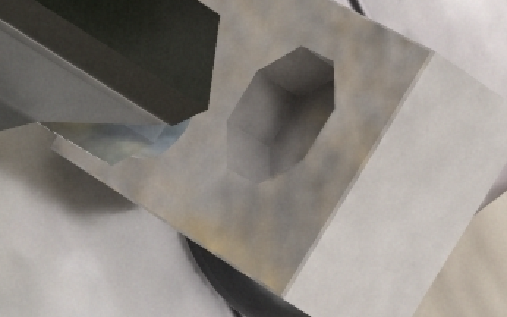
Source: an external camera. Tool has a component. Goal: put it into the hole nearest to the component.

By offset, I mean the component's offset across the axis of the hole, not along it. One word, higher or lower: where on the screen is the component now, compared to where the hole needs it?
lower

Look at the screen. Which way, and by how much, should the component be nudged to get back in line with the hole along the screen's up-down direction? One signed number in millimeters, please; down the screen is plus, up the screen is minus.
-13.7 mm

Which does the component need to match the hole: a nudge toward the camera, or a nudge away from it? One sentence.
It needs a nudge toward the camera.

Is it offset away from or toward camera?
Away

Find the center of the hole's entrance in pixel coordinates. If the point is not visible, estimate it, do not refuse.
(279, 114)

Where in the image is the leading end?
(160, 115)

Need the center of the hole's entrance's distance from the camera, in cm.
78.8 cm

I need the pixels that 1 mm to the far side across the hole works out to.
2.7

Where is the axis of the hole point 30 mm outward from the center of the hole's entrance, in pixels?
(180, 50)

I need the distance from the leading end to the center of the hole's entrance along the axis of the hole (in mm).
15.4 mm

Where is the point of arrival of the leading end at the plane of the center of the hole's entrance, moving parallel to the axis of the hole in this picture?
(211, 147)
